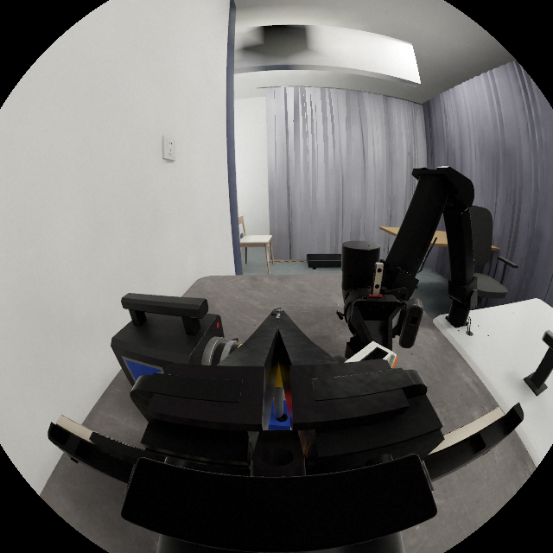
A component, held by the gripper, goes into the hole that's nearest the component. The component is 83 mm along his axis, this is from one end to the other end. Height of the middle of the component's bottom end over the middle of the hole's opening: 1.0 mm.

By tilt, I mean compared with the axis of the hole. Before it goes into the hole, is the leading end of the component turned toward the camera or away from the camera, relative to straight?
away
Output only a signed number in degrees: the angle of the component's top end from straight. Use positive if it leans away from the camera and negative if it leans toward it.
-4
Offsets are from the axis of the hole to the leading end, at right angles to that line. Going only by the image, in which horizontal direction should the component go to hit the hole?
Rightward
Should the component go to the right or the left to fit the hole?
It should go to the right.
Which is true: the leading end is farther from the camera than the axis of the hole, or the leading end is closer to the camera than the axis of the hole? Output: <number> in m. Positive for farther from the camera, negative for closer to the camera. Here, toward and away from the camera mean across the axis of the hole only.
0.0008
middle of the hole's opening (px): [281, 417]
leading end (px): [278, 416]
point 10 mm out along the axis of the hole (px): [281, 410]
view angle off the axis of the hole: 32°
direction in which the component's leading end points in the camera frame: [0.02, 0.90, 0.43]
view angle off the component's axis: 29°
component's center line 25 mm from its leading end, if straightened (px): [277, 398]
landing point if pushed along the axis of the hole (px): [278, 416]
